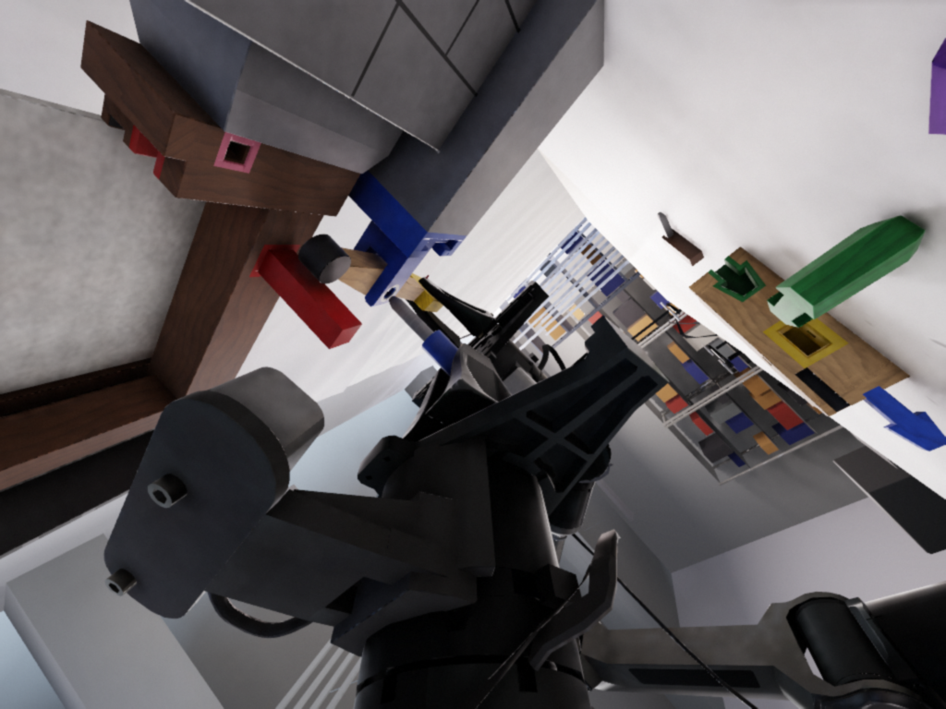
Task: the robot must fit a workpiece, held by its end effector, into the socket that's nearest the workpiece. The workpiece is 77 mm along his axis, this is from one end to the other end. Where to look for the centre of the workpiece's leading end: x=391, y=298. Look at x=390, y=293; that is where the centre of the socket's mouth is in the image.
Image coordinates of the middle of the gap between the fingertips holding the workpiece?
x=462, y=365
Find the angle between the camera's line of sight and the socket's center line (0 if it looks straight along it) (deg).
71
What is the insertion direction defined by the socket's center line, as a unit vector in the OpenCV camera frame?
[-0.70, -0.71, 0.04]
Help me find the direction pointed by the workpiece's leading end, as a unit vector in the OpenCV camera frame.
[-0.70, -0.71, 0.09]
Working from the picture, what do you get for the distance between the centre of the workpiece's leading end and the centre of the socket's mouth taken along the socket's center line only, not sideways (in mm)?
5.2
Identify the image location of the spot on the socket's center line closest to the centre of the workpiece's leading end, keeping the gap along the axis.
x=395, y=299
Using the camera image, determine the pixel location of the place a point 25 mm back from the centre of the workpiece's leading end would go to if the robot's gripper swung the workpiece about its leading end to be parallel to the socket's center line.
x=420, y=327
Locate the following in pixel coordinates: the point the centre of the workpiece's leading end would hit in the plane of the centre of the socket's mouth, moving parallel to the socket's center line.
x=385, y=292
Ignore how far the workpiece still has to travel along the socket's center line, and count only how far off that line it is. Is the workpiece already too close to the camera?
Yes
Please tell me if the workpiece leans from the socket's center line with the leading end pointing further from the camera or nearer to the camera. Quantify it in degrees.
3° further
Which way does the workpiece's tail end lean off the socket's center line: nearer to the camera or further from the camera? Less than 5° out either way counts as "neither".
neither
